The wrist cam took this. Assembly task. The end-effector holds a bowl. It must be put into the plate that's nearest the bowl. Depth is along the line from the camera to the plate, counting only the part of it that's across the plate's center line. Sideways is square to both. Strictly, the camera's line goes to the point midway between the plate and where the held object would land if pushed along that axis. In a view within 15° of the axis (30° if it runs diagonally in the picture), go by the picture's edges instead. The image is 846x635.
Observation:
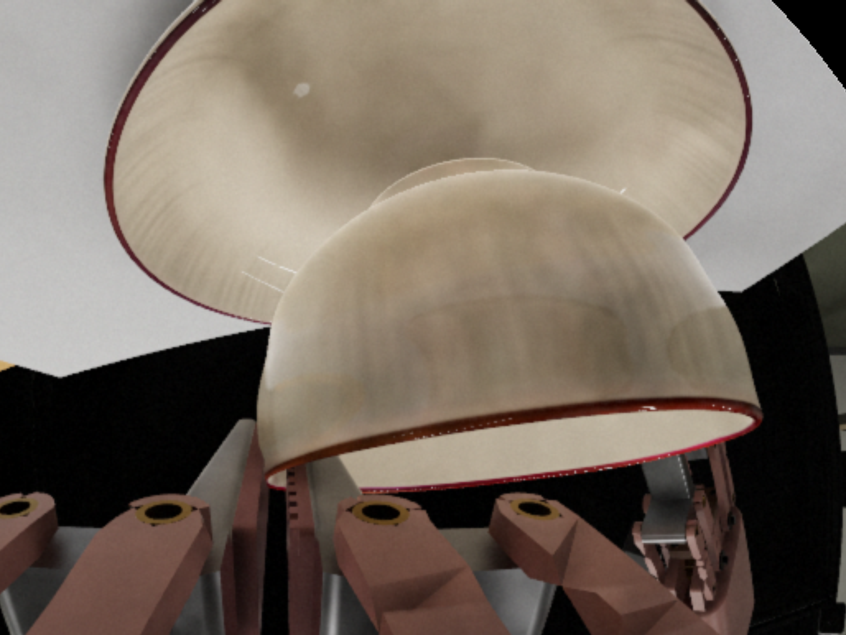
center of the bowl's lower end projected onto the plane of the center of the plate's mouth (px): [458, 210]
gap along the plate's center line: 5 mm
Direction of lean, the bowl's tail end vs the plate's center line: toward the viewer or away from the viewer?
toward
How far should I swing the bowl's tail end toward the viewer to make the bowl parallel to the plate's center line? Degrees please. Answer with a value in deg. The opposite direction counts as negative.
-5
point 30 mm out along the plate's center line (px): [474, 315]
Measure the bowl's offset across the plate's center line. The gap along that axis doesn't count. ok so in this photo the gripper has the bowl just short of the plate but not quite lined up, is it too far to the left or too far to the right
too far to the right
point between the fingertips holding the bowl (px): [277, 463]
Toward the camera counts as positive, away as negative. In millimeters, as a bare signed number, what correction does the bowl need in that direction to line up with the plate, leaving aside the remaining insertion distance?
-4
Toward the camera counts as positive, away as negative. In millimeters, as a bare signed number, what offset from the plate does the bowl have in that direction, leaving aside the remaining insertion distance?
4
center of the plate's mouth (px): [451, 219]
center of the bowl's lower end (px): [463, 226]
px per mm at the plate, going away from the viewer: 1.8
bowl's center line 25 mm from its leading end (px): [484, 306]
